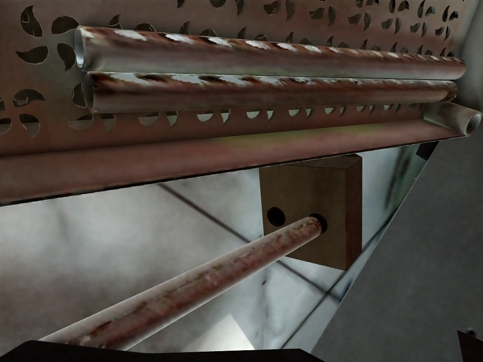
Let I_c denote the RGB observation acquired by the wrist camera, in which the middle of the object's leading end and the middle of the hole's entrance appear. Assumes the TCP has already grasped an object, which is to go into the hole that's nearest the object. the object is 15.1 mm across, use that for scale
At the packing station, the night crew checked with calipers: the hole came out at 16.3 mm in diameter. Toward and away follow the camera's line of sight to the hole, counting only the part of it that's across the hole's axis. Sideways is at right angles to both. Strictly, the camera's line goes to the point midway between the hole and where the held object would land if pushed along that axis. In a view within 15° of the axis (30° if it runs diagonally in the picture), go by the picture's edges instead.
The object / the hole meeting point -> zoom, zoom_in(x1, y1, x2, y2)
zoom_in(270, 150, 370, 250)
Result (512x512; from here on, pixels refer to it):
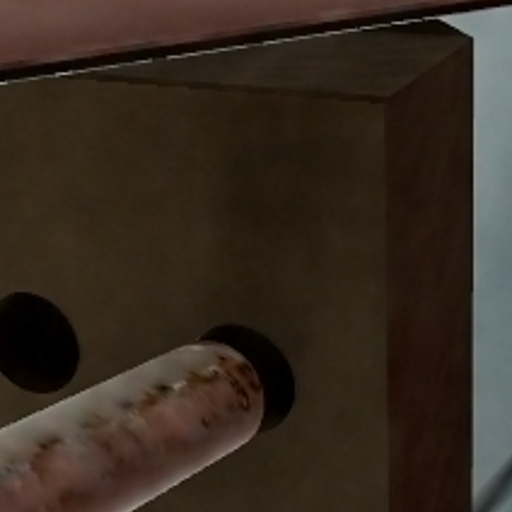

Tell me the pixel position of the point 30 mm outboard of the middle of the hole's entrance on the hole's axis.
(140, 465)

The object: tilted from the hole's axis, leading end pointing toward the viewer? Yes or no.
No

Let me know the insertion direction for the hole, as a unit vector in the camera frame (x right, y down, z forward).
[0.58, -0.28, 0.77]

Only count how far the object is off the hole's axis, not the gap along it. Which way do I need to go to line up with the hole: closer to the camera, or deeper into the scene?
Deeper into the scene.

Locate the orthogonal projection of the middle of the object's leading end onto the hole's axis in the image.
(199, 414)

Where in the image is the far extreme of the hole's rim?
(203, 410)

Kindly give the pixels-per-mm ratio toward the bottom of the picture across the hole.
7.3

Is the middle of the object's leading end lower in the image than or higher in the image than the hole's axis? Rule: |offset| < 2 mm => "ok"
ok

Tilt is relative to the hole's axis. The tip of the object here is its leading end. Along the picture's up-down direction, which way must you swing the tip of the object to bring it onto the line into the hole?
Upward

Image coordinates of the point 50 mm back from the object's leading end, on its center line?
(28, 491)

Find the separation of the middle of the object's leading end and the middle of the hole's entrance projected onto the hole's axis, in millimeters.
12.9 mm

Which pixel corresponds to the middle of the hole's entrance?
(239, 379)

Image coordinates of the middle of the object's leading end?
(211, 395)

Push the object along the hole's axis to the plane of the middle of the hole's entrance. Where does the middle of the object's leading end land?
(252, 360)
